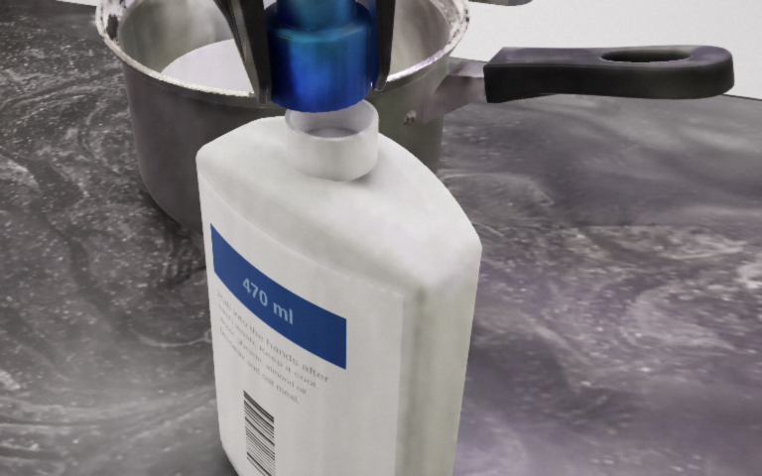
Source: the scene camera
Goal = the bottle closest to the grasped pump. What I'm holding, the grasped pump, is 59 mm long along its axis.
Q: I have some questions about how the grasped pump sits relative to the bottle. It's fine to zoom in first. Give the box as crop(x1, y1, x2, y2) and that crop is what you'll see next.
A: crop(190, 0, 440, 250)
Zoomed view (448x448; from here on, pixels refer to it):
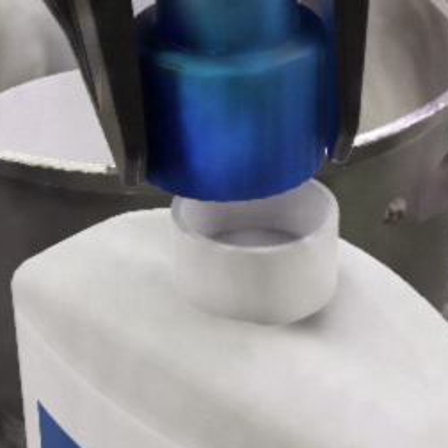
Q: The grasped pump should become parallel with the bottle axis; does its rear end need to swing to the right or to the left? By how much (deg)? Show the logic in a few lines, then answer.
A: Leading end at (228, 156)
20 mm back along its center line: (226, 37)
If it were straight, that would be at (226, 37)
The difference has a component of 0.6 px to the left
At about 6.73 px/mm, that's 0.6 / 6.73 = 0.1 mm
Its rear end leans asin(0.1 / 20) = 0° that way
=> 0°
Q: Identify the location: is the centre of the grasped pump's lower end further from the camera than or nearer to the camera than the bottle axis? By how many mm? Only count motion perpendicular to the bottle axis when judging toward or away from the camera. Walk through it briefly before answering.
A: Leading end at (228, 156), bottle at (254, 206)
Gap along the axis ≈ 7.4 mm
Pushed straight on, it lands at (229, 197)
Its miss has a component of 9.5 px further from the camera
Scale that way ≈ 3.25 px/mm
Offset = 9.5 / 3.25 = 2.9 mm
=> Further, 2.9 mm
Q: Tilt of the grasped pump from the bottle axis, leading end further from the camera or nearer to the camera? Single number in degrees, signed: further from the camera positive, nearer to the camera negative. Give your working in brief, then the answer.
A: Leading end at (228, 156)
20 mm back along its center line: (226, 37)
If it were straight, that would be at (226, 37)
The difference has a component of 0.5 px further from the camera
At about 2.96 px/mm, that's 0.5 / 2.96 = 0.2 mm
Its rear end leans asin(0.2 / 20) = 1° that way, so its leading end points nearer to the camera
=> -1
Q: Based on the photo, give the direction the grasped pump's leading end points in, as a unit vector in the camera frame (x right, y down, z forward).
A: [-0.02, 0.80, 0.60]
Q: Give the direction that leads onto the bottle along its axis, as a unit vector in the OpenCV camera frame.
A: [-0.02, 0.79, 0.61]
